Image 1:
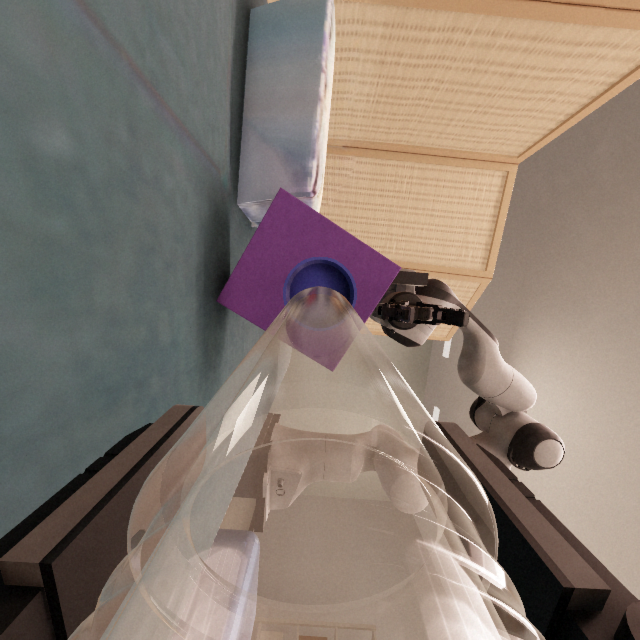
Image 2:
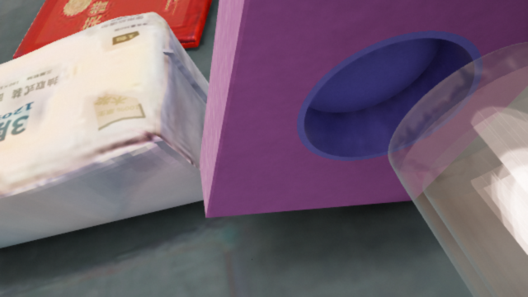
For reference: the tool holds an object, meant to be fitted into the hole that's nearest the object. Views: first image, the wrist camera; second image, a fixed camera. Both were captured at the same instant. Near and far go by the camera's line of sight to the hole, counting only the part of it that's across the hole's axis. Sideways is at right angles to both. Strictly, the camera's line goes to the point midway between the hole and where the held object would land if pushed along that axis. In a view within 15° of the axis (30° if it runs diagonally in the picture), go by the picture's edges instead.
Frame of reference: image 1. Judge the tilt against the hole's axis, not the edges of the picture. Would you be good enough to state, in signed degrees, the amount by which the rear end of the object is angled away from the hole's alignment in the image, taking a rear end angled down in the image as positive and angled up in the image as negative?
+8°

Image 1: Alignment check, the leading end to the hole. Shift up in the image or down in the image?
Up

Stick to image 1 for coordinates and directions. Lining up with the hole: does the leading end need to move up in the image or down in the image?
Up

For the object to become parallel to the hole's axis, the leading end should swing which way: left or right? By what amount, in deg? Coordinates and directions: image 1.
0 degrees
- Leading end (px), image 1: (318, 321)
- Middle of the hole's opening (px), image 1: (319, 294)
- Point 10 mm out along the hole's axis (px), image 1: (320, 294)
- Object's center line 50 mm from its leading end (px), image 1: (318, 339)
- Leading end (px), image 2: (470, 116)
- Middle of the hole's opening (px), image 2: (387, 107)
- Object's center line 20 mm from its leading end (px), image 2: (506, 158)
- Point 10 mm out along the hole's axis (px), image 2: (396, 126)
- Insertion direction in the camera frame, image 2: [-0.19, -0.80, 0.56]
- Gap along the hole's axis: 16.0 mm
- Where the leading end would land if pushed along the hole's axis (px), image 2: (450, 85)
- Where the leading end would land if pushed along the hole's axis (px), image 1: (318, 319)
